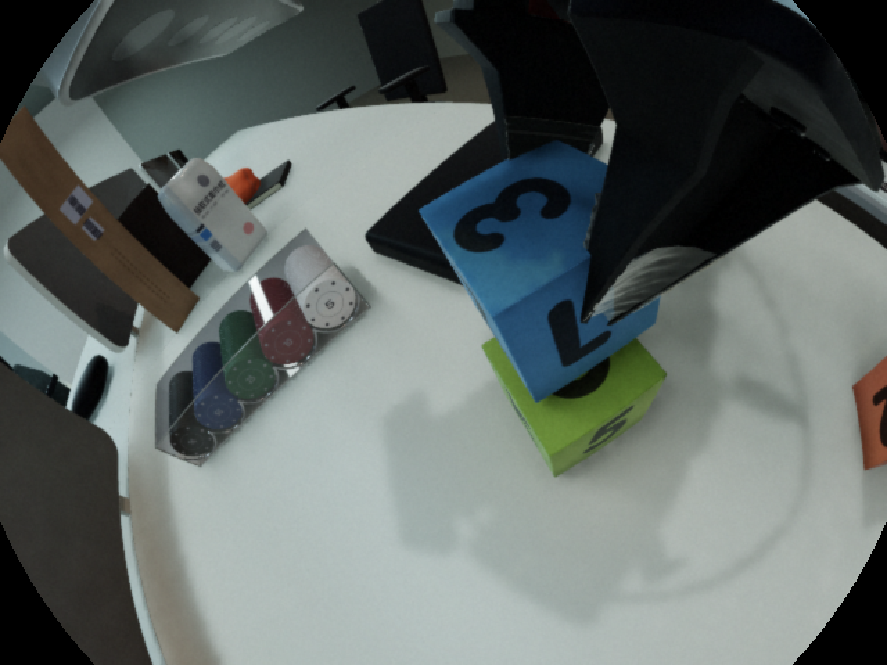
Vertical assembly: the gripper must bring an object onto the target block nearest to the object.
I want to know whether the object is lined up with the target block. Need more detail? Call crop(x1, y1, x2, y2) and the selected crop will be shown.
crop(320, 120, 820, 620)
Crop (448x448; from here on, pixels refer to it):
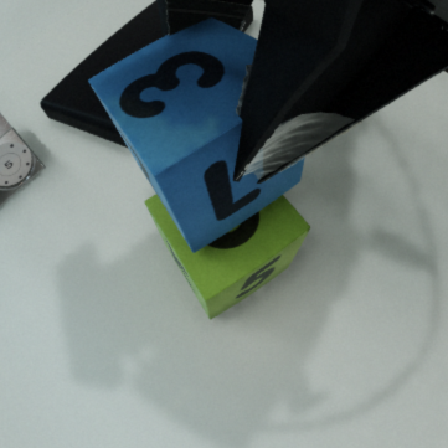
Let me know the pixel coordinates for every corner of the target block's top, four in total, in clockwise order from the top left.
x=142, y=200, x=235, y=144, x=312, y=227, x=205, y=302
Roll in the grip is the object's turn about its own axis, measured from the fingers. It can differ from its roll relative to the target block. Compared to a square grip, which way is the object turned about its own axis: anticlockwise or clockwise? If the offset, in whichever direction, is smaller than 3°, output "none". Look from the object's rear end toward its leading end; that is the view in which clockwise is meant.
anticlockwise
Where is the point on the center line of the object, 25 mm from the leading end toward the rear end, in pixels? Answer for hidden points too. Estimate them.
x=205, y=131
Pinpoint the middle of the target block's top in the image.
x=225, y=213
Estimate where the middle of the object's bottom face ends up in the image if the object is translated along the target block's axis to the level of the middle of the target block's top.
x=216, y=181
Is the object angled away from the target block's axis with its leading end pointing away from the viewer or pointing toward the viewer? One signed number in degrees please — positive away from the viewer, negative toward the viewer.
1
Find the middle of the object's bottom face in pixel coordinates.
x=215, y=172
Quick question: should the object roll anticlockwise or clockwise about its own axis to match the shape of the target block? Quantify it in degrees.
anticlockwise, 2°
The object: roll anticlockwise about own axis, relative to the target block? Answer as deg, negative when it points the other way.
-2
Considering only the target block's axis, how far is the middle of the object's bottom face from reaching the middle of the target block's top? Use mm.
6.2 mm
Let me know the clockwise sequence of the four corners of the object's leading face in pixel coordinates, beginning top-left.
x=138, y=165, x=228, y=111, x=300, y=181, x=193, y=254
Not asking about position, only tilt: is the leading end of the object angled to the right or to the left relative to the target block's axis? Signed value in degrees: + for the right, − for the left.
4
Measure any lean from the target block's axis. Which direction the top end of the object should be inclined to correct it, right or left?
It should be inclined to the right.
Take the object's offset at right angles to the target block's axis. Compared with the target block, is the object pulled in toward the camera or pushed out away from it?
Pushed out
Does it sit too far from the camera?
Yes.
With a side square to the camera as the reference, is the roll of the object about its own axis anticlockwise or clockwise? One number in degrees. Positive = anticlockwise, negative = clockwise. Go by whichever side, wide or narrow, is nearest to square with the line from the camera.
24
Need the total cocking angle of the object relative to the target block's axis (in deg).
4°
